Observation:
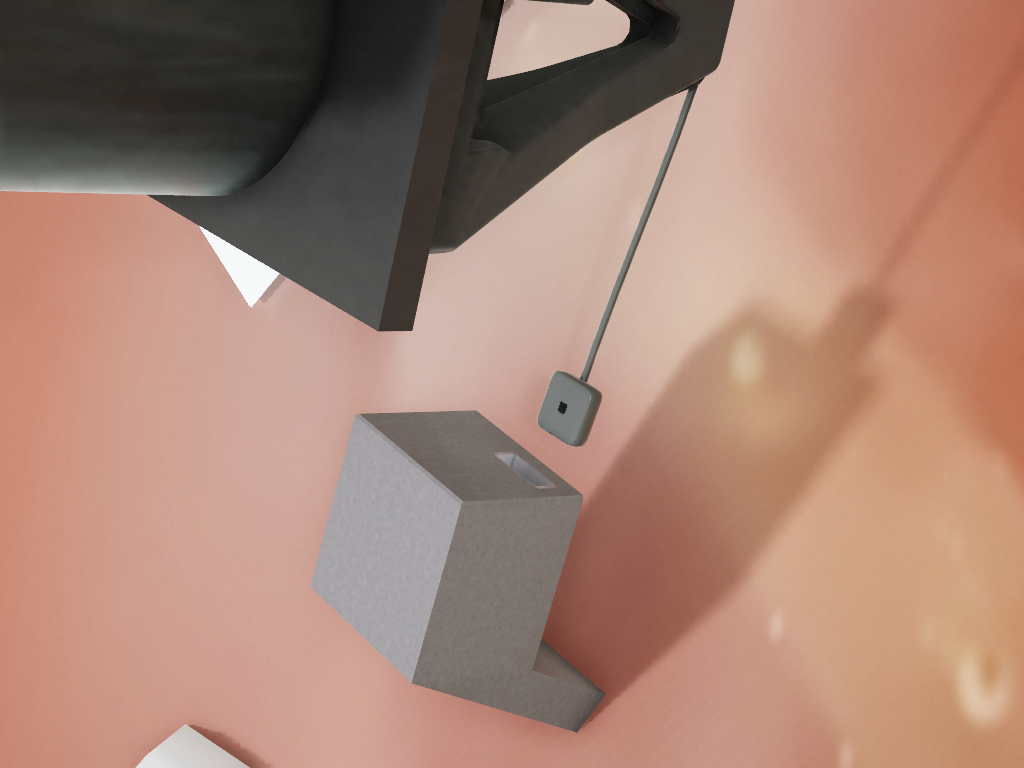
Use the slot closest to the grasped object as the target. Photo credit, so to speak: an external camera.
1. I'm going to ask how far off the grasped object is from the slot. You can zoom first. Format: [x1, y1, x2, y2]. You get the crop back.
[330, 270, 630, 570]
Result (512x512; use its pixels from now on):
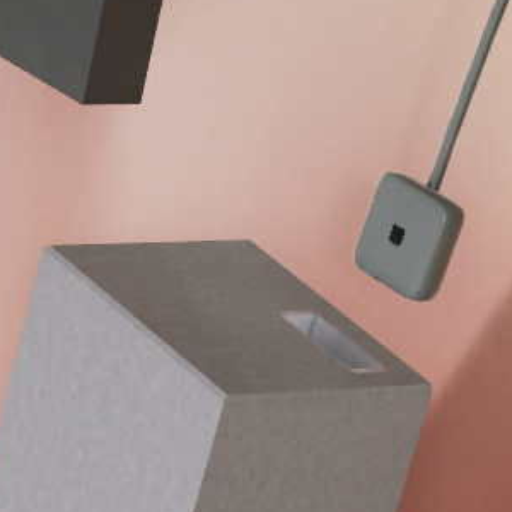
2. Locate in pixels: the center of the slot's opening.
(332, 341)
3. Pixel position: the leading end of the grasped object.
(390, 286)
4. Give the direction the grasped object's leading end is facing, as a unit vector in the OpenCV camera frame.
[-0.34, 0.91, 0.23]
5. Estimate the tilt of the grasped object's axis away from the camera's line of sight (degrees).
76°
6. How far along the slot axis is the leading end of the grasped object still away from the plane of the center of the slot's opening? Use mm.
7.9 mm
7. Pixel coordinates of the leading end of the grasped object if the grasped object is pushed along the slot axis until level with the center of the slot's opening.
(370, 354)
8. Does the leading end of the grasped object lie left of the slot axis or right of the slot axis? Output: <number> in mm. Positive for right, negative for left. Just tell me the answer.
4.1
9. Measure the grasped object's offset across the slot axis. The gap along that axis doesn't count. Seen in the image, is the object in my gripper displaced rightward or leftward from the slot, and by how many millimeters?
Rightward, 4.1 mm
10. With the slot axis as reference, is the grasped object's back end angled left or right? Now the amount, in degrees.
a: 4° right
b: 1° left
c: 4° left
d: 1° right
a
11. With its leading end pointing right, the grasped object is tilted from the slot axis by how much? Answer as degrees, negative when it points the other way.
-4
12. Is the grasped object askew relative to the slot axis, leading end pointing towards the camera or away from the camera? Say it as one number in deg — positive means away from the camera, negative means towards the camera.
-7
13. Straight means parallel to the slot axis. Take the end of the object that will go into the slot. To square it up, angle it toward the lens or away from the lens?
Away from the lens
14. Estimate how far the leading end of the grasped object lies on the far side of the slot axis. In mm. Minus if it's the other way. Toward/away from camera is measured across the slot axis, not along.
-0.7
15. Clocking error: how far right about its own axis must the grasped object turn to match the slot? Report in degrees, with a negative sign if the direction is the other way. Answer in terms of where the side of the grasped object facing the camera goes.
-3
